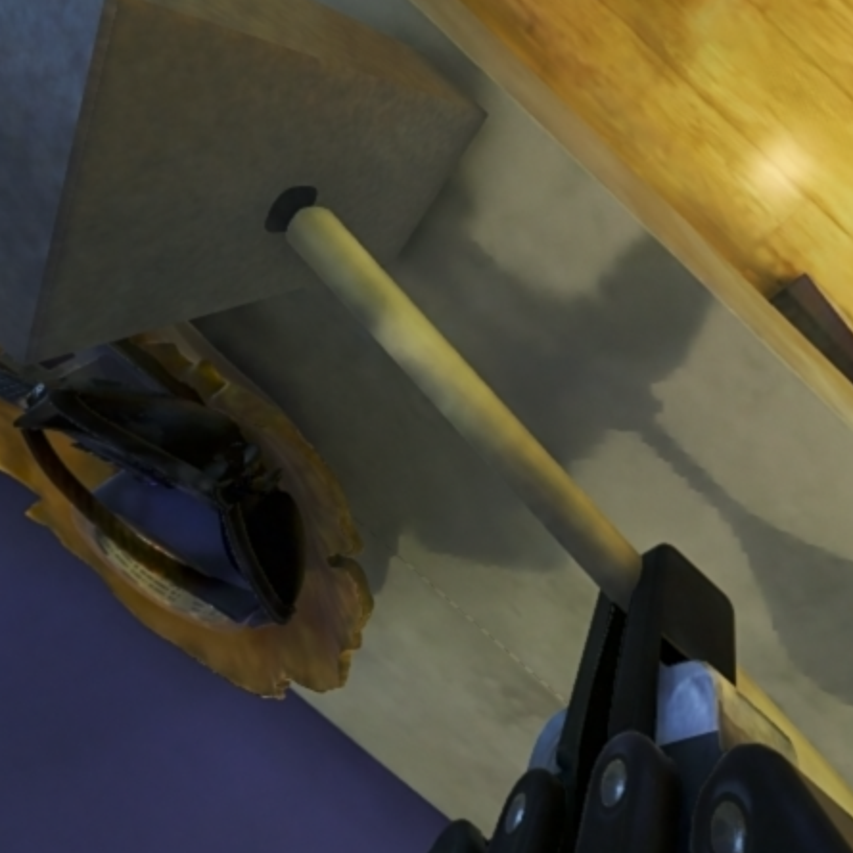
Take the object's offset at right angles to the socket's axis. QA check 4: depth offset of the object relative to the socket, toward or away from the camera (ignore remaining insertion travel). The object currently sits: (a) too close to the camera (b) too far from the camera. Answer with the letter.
a

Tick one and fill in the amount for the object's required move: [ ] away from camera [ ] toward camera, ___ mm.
Away from camera, 2 mm

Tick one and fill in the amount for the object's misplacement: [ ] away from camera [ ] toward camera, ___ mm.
Toward camera, 2 mm

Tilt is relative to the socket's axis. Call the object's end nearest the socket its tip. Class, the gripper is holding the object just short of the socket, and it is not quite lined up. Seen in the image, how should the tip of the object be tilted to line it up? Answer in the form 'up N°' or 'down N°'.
down 5°

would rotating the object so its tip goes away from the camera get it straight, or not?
no

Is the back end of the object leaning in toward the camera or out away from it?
toward
